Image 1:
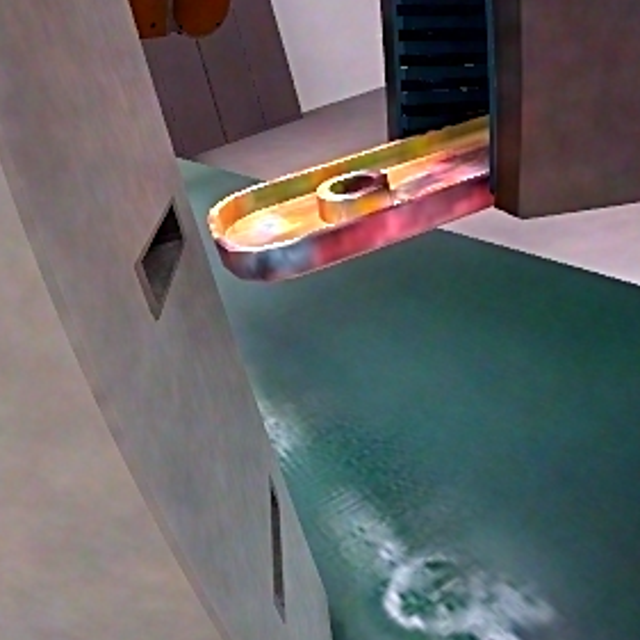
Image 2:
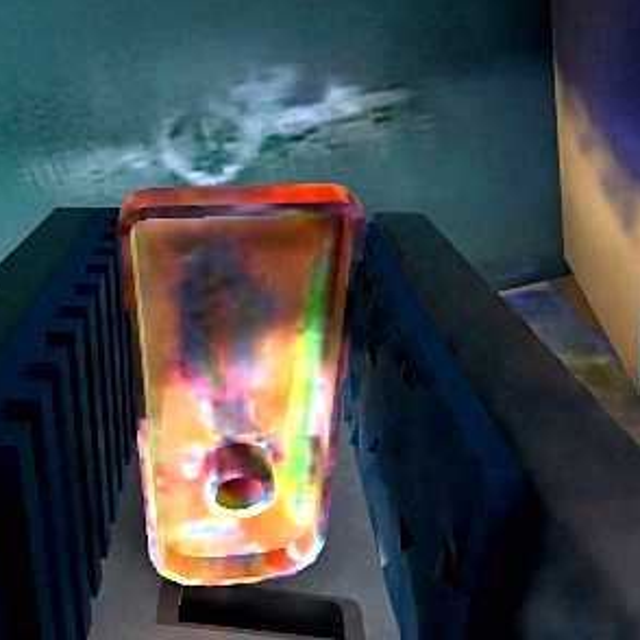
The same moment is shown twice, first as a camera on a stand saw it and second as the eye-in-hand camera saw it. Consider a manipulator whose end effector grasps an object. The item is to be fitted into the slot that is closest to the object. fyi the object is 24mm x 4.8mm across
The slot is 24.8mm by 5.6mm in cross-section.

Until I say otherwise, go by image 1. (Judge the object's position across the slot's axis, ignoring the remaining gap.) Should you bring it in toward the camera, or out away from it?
In toward the camera
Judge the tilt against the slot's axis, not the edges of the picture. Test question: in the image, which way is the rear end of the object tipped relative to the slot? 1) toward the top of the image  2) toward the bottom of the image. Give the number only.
1
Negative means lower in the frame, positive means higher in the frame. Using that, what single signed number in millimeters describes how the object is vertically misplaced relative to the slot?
-1 mm
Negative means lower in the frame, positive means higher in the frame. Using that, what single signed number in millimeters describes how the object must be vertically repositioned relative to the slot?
+1 mm
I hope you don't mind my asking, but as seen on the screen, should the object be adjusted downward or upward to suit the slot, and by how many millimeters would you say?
Upward, 1 mm
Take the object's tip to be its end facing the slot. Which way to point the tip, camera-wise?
Away from the camera.
